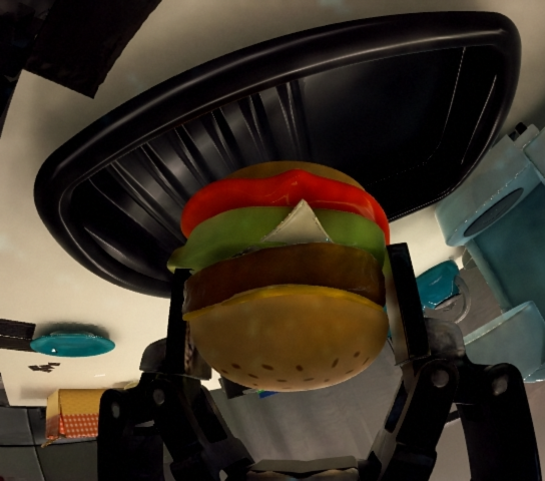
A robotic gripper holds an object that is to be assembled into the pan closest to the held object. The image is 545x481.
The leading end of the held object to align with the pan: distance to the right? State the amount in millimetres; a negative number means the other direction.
19.5
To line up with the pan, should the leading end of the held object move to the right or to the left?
right
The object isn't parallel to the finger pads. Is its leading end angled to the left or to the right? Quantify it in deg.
right, 1 deg
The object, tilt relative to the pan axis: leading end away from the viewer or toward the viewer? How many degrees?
away, 5 deg
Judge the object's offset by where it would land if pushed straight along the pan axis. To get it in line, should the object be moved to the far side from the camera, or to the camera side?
To the far side from the camera, 17.2 mm.
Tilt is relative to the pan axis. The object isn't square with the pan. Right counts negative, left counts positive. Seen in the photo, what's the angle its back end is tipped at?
17°
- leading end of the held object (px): (287, 220)
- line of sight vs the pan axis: 56 deg
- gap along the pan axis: 18.5 mm
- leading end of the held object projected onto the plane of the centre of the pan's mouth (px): (273, 186)
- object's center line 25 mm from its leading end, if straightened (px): (310, 274)
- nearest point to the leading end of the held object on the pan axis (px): (337, 218)
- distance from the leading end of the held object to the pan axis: 26.0 mm
